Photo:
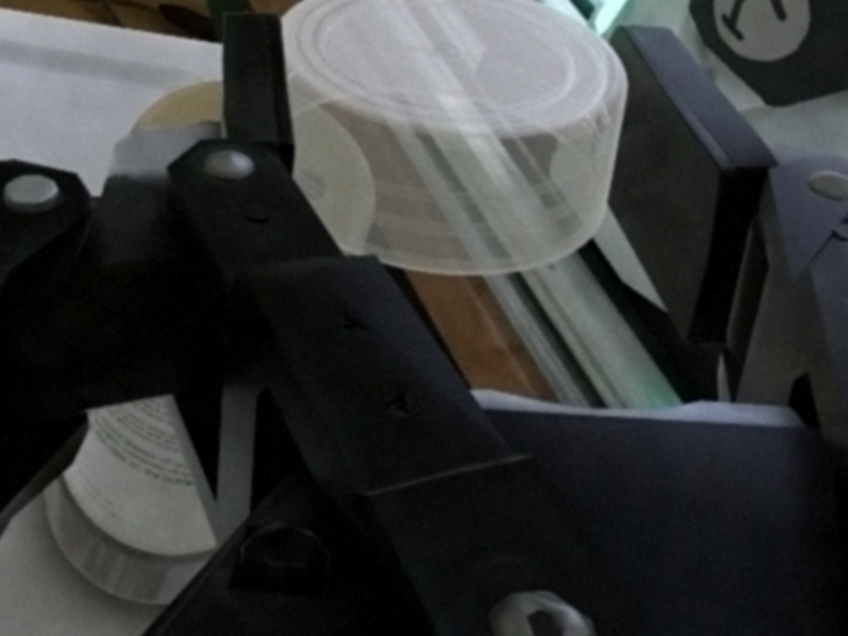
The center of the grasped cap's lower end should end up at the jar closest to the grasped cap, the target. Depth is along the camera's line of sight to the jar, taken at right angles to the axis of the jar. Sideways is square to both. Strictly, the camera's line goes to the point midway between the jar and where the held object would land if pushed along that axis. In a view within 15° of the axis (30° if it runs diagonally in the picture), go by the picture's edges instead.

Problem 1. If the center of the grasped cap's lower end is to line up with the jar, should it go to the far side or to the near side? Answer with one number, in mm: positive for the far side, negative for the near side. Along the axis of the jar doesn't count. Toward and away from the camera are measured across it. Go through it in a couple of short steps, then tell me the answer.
Lower end at (430, 171), jar at (251, 169)
Gap along the axis ≈ 26.4 mm
Pushed straight on, it lands at (377, 291)
Its miss has a component of 67.4 px to the near side
Scale that way ≈ 5.15 px/mm
Offset = 67.4 / 5.15 = 13.1 mm
Answer: 13.1
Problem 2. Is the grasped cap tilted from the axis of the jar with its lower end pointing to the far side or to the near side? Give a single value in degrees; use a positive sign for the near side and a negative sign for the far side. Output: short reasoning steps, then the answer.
Lower end at (430, 171)
10 mm back along its center line: (438, 104)
If it were straight, that would be at (452, 119)
The difference has a component of 12.3 px to the far side
At about 5.38 px/mm, that's 12.3 / 5.38 = 2.3 mm
Its tail end leans asin(2.3 / 10) = 13° that way, so its lower end points to the near side
Answer: 13
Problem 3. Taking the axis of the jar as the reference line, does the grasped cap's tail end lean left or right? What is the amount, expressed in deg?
12 degrees left
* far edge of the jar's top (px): (287, 87)
